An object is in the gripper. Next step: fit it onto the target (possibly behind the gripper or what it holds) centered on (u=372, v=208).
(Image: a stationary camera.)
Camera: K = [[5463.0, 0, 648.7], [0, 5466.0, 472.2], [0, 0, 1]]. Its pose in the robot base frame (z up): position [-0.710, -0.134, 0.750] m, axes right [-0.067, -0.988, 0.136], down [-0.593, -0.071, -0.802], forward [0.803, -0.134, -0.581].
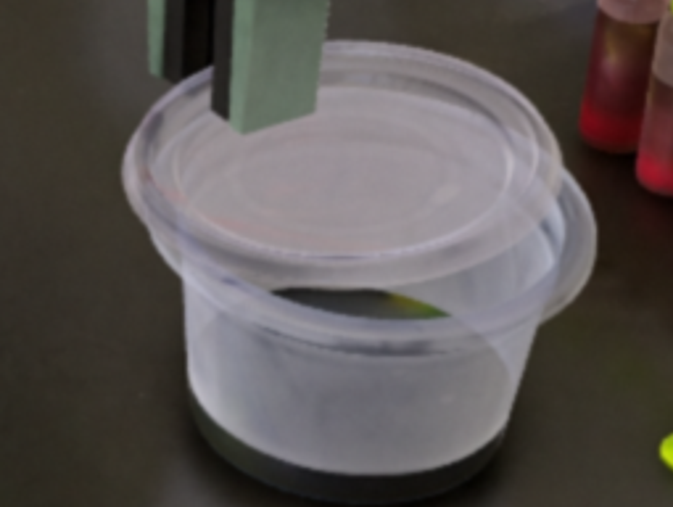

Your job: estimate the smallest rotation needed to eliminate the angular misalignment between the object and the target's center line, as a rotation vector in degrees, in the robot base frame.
[6, -1, 0]
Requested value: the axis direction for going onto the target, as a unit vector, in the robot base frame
[0.00, 0.00, -1.00]
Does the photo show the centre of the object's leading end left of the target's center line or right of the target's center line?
left
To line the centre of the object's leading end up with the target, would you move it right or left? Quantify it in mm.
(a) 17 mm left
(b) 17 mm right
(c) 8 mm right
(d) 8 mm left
c
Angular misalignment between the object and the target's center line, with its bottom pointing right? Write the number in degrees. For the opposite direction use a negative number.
7
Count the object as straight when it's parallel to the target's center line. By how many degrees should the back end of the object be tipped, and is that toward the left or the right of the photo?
7°, toward the right.
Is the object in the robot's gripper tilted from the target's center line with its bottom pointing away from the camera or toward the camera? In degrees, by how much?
0°
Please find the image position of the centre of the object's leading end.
[343, 171]
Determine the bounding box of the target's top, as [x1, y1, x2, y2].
[148, 85, 597, 338]
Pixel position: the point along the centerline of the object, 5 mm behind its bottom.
[343, 152]
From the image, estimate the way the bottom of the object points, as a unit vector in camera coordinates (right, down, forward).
[-0.02, 0.81, 0.58]
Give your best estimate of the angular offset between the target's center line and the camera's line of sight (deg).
57°
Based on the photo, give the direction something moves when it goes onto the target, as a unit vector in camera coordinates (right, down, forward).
[-0.14, 0.80, 0.58]
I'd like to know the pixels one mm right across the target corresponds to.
4.3
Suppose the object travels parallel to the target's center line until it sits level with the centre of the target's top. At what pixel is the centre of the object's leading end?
[339, 201]
